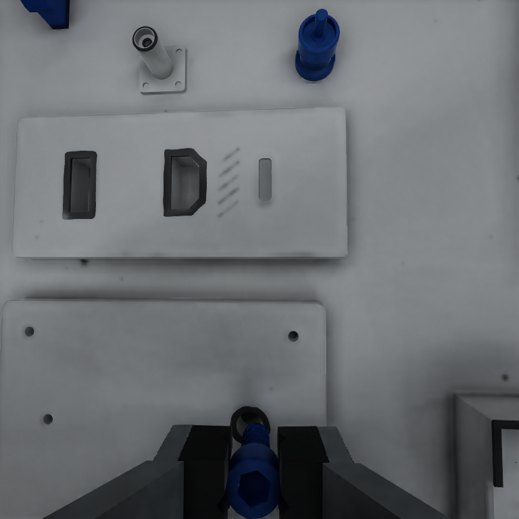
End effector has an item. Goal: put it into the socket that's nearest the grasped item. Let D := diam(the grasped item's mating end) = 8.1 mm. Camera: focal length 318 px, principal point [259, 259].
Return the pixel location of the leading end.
[256, 436]
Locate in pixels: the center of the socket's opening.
[249, 426]
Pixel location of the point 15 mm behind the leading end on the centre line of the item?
[254, 459]
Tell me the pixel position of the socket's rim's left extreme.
[236, 423]
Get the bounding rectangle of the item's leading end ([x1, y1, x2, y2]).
[242, 421, 269, 450]
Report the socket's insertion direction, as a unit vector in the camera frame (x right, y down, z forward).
[0.07, 0.05, 1.00]
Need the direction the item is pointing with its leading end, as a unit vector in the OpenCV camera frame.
[0.01, 0.14, 0.99]
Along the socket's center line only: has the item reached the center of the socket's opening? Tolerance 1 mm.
No
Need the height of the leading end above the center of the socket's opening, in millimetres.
4
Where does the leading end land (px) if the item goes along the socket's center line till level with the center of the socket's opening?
[257, 429]
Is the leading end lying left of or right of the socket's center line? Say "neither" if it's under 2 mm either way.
Right
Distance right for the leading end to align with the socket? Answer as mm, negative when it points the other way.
-3
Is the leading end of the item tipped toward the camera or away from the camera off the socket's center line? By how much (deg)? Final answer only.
6° away
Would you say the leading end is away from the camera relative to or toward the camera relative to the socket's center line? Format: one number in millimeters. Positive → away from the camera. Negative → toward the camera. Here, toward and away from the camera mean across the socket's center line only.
0
